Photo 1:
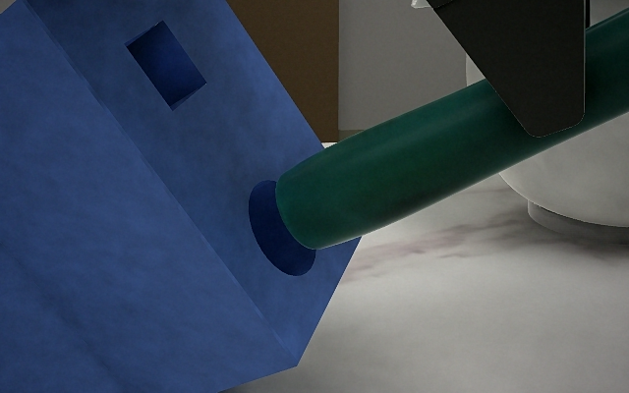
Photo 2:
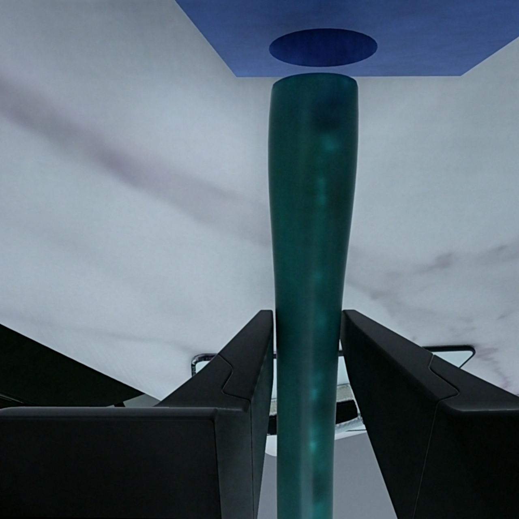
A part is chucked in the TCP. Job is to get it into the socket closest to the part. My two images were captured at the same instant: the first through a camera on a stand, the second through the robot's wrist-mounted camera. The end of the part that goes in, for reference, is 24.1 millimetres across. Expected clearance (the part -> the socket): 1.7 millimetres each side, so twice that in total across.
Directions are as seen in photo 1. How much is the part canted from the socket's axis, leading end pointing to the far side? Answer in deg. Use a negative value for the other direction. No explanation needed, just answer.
-3

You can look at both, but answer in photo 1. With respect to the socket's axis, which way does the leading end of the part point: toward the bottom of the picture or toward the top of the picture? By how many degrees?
1 degree down

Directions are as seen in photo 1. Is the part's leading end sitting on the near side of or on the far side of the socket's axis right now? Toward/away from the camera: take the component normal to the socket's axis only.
Near side

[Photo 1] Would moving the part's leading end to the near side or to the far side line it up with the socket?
Far side
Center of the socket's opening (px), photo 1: [283, 227]
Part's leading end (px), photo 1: [299, 212]
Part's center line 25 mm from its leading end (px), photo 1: [379, 173]
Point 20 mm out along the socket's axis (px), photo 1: [342, 200]
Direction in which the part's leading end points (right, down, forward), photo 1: [-0.79, 0.39, 0.47]
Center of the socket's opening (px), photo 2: [322, 50]
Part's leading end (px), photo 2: [313, 82]
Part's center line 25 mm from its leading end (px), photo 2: [311, 182]
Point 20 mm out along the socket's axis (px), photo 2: [315, 133]
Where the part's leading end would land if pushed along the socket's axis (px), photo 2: [316, 47]
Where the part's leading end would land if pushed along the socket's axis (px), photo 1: [276, 222]
